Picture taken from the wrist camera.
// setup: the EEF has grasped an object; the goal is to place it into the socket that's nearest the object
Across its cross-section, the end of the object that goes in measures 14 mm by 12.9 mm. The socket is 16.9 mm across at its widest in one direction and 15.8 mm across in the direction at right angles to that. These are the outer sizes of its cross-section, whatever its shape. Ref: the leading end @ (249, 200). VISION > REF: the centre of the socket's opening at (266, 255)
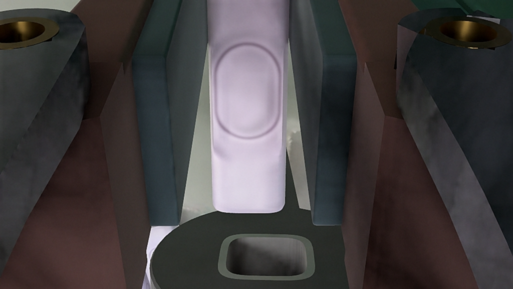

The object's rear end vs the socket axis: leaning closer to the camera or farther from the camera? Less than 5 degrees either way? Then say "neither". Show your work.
If it were straight, the object would be seen about 64° from end-on
It's seen about 62° from end-on
Its rear end leans 64 - 62 = 2° closer to the camera, so its leading end points farther from the camera
Answer: neither
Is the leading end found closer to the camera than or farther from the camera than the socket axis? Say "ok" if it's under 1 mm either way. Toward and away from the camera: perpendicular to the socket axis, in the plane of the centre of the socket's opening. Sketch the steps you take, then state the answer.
Leading end at (249, 200), socket at (266, 255)
Gap along the axis ≈ 15.0 mm
Pushed straight in, it lands at (249, 266)
Its miss has a component of 10.7 px closer to the camera
Scale that way ≈ 2.52 px/mm
Offset = 10.7 / 2.52 = 4.2 mm
Answer: closer
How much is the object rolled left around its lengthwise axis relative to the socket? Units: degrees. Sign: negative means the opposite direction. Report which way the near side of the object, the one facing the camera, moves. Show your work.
Across its leading end, its midline runs from (213, 200) to (284, 200)
Matched to the socket, that would run from (213, 199) to (284, 200)
So it's rolled about 1° right
Answer: -1
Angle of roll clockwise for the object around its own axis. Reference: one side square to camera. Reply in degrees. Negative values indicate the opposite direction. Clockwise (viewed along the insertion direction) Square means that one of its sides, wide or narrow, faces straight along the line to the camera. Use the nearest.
2
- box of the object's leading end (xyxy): [212, 185, 284, 216]
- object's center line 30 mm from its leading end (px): (248, 51)
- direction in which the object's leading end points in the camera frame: [0.00, 0.92, 0.38]
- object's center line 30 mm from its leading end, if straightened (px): (249, 50)
